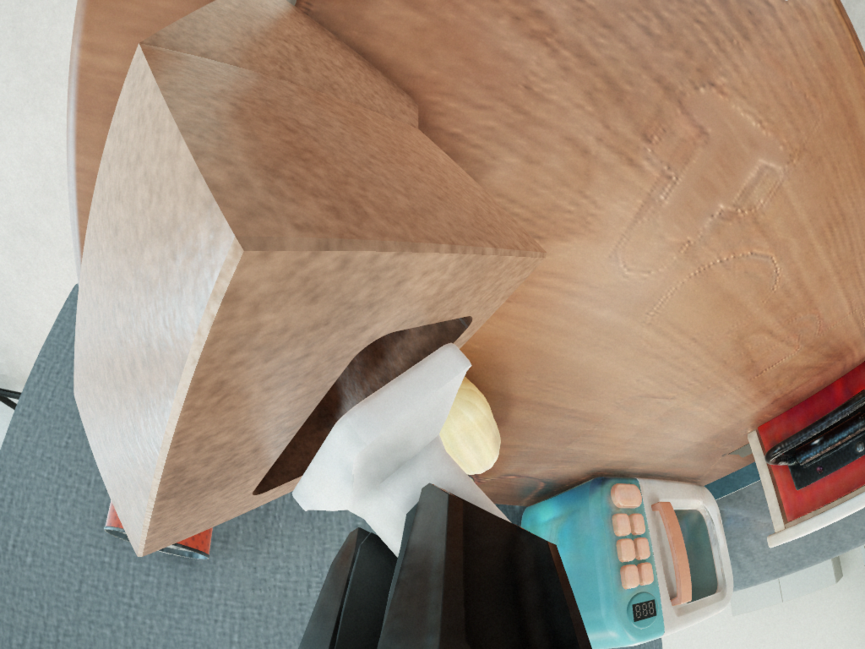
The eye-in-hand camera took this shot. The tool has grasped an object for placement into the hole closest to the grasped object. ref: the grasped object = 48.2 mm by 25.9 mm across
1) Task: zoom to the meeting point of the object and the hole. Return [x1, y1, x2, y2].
[190, 190, 560, 560]
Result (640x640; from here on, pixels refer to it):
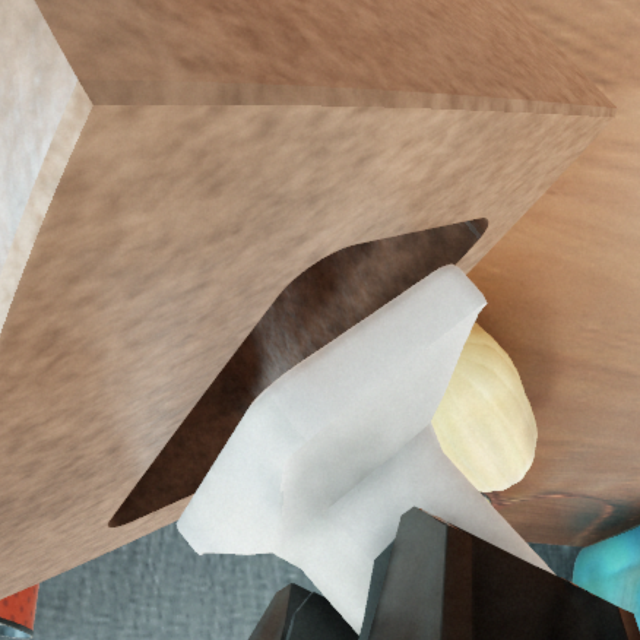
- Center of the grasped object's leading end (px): (291, 414)
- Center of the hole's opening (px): (283, 390)
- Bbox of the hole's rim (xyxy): [98, 213, 504, 536]
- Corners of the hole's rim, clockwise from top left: (310, 253), (504, 213), (270, 458), (98, 536)
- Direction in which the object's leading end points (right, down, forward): [-0.65, -0.74, 0.19]
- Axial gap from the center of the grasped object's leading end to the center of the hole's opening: 2.7 mm
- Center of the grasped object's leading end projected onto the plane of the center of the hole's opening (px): (277, 395)
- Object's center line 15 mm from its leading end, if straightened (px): (373, 527)

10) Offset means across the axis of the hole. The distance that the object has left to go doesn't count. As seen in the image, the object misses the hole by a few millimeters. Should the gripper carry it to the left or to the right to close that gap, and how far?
To the right, 0.8 mm

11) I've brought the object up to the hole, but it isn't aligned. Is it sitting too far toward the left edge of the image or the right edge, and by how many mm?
The left edge, 0.8 mm

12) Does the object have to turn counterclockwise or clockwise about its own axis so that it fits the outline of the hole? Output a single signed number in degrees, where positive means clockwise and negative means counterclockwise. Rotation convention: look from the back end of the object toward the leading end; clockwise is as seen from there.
18

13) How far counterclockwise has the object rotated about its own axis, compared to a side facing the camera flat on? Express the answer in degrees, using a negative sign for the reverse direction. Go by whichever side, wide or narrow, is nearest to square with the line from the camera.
-26

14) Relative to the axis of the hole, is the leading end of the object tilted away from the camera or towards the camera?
Towards
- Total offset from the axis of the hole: 0.8 mm
